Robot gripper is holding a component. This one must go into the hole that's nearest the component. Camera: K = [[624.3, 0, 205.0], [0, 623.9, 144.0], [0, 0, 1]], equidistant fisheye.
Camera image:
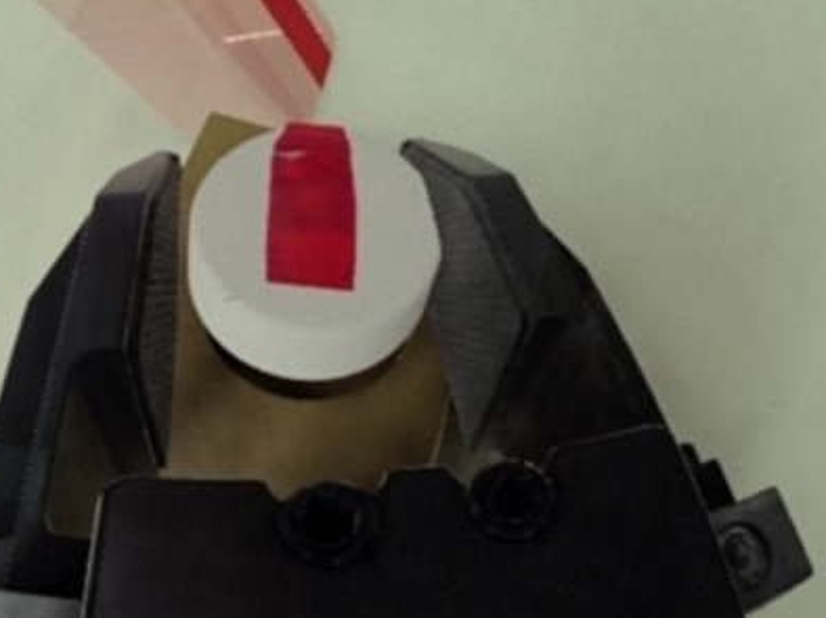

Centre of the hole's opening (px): (311, 289)
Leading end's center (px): (310, 265)
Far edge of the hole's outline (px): (326, 192)
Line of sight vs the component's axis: 30°
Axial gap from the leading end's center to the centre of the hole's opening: 12.4 mm
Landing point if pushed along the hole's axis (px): (306, 292)
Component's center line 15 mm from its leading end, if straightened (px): (316, 224)

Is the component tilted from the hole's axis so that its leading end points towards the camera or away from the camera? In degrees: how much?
Towards, 7°

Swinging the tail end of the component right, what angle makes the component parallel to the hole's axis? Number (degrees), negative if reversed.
0

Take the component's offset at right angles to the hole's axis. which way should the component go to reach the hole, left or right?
right
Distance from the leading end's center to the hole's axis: 1.0 mm
